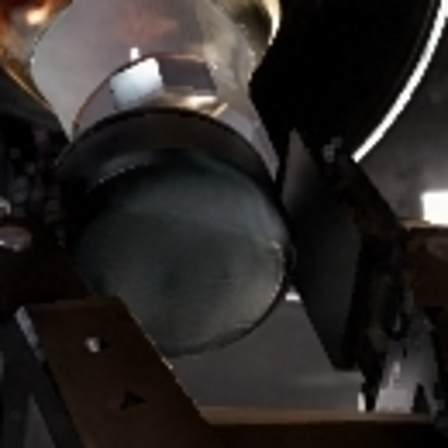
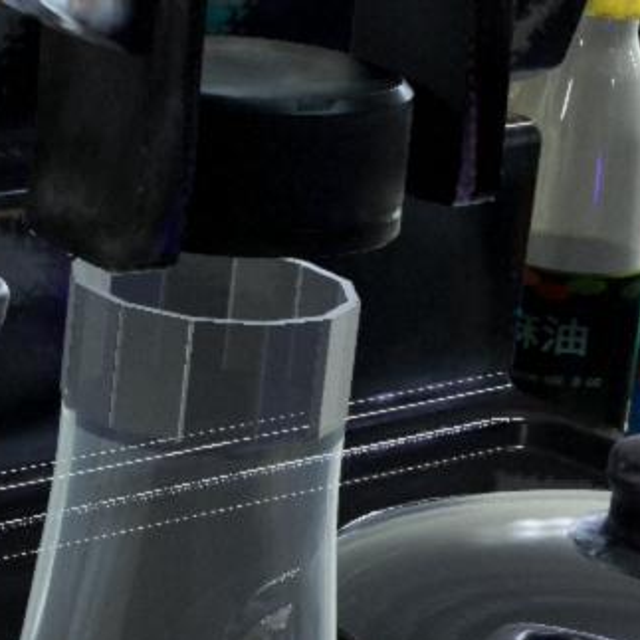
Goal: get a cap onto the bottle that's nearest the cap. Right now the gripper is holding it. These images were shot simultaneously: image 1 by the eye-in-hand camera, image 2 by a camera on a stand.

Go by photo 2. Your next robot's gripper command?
Move the cap 0.9 mm left and 4.4 mm closer to the camera. Then slide it straight on.
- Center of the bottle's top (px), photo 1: [177, 177]
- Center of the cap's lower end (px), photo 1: [159, 207]
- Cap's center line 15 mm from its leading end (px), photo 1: [171, 251]
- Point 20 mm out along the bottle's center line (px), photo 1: [193, 232]
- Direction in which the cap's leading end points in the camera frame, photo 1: [0.01, -0.43, 0.90]
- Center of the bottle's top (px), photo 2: [215, 282]
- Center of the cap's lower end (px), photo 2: [229, 225]
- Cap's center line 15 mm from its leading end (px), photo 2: [240, 103]
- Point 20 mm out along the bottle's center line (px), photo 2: [232, 117]
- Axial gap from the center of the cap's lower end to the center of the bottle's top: 5.9 mm
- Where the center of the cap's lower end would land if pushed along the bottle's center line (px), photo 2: [224, 273]
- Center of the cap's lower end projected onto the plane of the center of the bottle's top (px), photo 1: [156, 191]
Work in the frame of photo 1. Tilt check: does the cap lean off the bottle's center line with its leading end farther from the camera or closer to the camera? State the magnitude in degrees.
Closer, 1 degree
